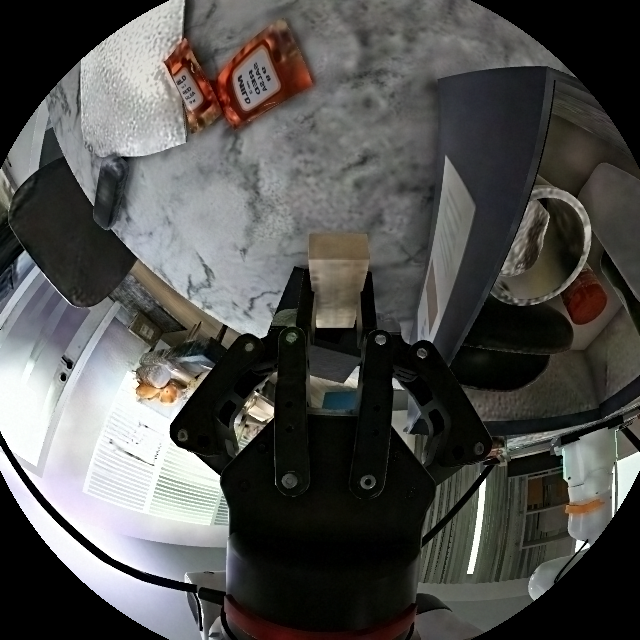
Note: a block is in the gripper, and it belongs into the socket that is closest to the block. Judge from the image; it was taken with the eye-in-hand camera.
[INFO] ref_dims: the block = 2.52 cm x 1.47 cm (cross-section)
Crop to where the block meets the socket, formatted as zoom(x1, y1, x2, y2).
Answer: zoom(270, 210, 460, 400)
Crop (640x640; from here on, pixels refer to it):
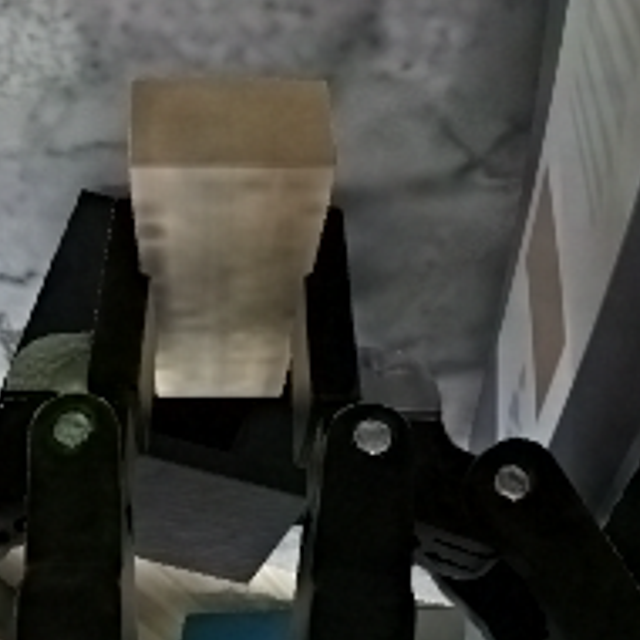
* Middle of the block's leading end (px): (218, 363)
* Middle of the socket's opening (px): (193, 410)
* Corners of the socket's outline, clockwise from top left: (143, 365), (255, 396), (245, 456), (127, 425)
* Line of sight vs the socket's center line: 35 degrees
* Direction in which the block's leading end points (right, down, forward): [0.03, 0.39, 0.92]
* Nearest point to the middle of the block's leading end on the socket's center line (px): (220, 339)
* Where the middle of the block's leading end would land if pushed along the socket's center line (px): (191, 432)

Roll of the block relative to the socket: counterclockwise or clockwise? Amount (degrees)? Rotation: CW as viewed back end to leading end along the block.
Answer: Counterclockwise, 11 degrees

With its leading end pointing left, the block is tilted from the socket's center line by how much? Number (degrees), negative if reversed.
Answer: -7

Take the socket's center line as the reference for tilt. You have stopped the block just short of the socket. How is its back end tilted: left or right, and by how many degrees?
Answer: Left, 7°

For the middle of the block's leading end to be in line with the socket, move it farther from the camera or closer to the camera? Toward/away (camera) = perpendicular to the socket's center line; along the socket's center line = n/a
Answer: Farther

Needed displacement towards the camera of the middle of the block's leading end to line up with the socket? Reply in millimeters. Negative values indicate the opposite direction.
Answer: -6

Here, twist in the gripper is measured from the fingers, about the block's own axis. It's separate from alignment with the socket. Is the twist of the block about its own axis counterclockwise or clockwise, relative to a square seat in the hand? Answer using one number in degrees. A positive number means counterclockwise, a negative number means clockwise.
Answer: 2

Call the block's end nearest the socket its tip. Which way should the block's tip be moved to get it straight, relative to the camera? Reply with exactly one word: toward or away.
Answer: toward

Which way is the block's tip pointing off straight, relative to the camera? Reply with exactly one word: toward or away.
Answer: away
